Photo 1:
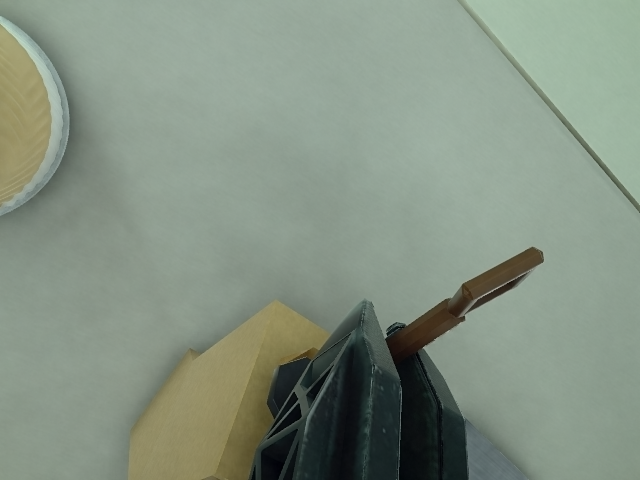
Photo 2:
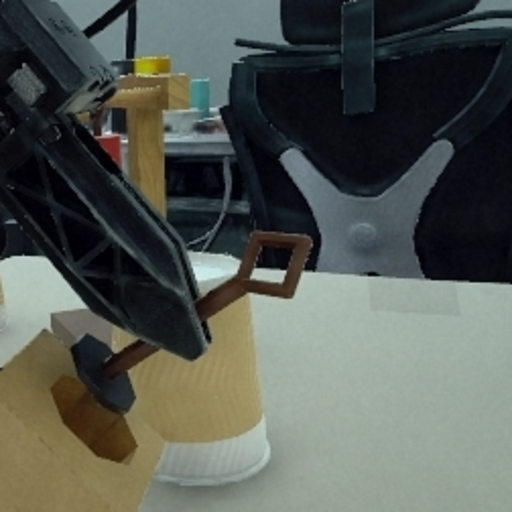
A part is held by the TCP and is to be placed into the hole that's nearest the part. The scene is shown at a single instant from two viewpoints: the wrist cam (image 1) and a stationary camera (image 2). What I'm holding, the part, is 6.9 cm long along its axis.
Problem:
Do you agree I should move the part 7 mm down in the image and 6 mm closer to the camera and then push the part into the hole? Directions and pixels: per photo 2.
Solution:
No. Tilt the part's tail end 11 degrees up in the image, pivoting on its leading end. Then make that move, and slide it straight in.
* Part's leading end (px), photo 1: (308, 408)
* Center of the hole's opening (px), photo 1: (318, 404)
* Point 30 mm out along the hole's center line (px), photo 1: (392, 370)
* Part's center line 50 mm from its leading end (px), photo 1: (460, 306)
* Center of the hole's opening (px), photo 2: (94, 418)
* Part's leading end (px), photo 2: (99, 376)
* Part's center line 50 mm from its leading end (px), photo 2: (245, 281)
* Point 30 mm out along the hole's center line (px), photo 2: (165, 348)
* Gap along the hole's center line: 8 mm
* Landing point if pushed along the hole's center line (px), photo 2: (83, 392)
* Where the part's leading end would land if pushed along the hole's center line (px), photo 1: (292, 416)
